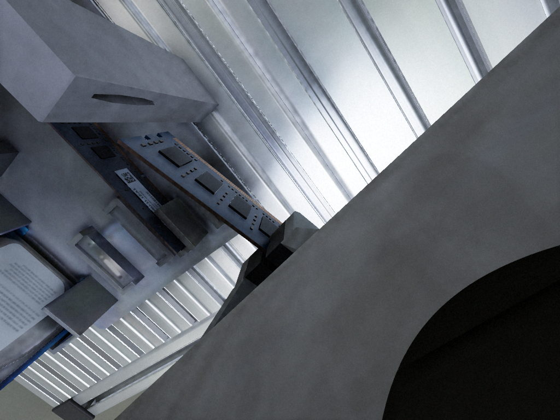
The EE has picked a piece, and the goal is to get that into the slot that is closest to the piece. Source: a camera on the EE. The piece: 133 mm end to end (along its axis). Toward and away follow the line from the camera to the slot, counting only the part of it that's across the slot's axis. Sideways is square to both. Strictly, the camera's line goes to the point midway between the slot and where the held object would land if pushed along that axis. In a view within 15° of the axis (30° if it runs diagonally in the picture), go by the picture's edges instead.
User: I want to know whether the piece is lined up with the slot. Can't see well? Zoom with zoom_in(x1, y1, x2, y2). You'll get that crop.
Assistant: zoom_in(20, 0, 360, 340)
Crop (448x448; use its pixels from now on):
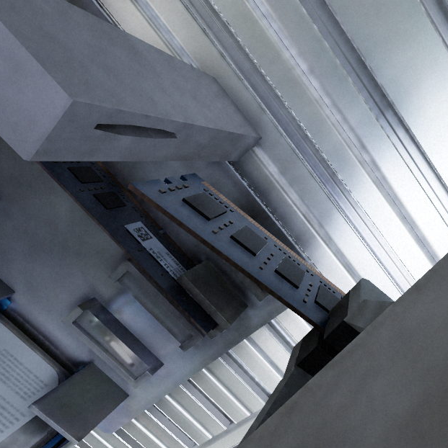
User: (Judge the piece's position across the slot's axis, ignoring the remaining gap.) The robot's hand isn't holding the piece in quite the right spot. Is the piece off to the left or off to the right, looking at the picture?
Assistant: It's off to the left.
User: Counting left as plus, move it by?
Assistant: -3.9 mm
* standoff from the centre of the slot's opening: 0.0121 m
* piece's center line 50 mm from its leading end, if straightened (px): [286, 312]
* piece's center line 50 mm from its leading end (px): [309, 289]
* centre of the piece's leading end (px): [166, 179]
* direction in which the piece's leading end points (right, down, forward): [-0.76, -0.62, -0.21]
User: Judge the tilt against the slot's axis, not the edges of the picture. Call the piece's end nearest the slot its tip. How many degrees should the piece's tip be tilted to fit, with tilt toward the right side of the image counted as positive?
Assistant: 11°
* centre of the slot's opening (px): [144, 132]
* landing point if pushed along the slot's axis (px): [133, 141]
